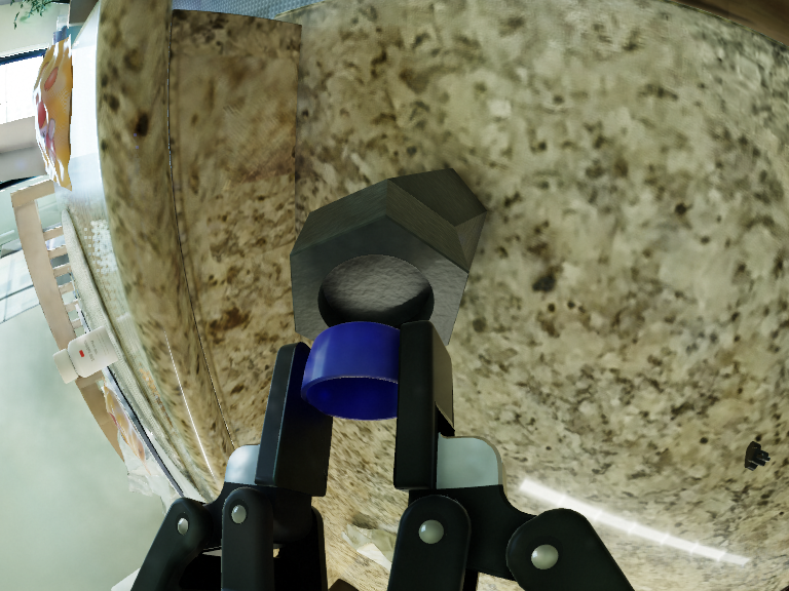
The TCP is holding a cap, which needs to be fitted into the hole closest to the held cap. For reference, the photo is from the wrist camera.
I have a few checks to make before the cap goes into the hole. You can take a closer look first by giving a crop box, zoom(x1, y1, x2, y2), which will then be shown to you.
zoom(230, 130, 490, 390)
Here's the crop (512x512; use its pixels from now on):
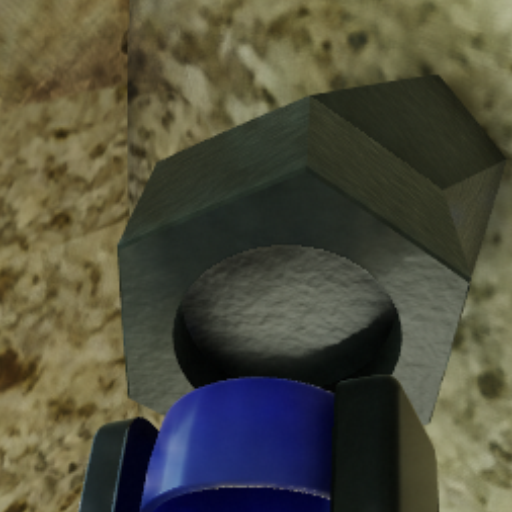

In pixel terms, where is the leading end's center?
[267, 430]

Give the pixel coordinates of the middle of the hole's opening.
[286, 345]

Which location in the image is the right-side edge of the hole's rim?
[402, 353]

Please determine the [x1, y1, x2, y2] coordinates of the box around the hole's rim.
[172, 245, 401, 427]

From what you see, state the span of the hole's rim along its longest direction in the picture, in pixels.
229 px

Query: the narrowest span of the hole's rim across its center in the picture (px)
181 px

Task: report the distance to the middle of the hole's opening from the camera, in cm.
10.7 cm

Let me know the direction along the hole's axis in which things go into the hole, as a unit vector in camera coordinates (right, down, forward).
[0.00, -0.61, 0.80]

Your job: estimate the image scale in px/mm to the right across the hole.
6.5

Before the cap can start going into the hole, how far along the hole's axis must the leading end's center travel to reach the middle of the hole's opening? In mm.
17.9 mm

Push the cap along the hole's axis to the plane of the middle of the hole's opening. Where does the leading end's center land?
[273, 346]

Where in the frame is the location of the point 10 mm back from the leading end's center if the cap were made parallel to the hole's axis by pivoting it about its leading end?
[262, 488]

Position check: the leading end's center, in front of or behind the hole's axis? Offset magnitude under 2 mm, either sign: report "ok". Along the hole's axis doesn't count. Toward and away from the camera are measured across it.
ok

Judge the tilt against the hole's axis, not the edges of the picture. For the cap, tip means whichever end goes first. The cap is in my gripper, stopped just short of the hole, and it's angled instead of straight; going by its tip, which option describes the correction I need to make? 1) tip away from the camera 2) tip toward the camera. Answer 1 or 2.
1

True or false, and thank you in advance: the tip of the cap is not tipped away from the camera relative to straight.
True

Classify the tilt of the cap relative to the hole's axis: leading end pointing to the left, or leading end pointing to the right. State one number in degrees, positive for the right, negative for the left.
0.0
